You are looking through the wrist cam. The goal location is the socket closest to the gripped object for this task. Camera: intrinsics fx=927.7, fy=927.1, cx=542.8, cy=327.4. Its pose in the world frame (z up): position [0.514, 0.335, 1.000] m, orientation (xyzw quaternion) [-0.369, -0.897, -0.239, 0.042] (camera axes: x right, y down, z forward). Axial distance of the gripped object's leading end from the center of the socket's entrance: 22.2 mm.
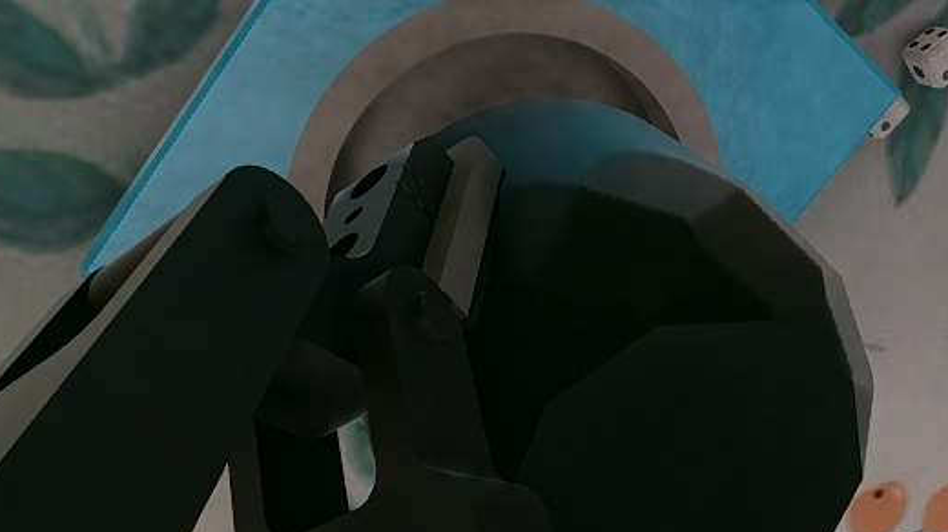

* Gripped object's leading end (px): [543, 303]
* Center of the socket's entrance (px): [515, 227]
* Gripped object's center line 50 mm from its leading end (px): [641, 431]
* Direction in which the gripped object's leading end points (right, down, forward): [-0.28, -0.39, 0.88]
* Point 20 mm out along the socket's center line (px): [540, 260]
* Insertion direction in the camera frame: [-0.25, -0.40, 0.88]
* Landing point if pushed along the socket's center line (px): [516, 263]
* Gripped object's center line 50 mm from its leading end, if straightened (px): [632, 435]

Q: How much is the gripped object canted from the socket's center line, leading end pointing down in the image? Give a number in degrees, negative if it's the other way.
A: 1

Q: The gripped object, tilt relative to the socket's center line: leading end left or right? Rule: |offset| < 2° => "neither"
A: neither

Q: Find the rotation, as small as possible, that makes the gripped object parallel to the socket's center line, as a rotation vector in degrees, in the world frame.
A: [1, 1, 0]

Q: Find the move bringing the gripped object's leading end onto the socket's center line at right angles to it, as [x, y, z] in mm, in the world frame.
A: [-5.1, -5.9, 0.0]

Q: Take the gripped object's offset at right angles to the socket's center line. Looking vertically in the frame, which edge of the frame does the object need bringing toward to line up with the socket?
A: The top edge

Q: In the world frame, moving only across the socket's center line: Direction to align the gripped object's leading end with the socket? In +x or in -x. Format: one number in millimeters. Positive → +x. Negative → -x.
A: -5.1

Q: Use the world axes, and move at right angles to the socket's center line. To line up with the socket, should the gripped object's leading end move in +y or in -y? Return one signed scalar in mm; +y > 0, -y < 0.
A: -5.9

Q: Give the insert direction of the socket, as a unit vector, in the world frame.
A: [0.00, 0.00, -1.00]
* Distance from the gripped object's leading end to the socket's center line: 7.8 mm
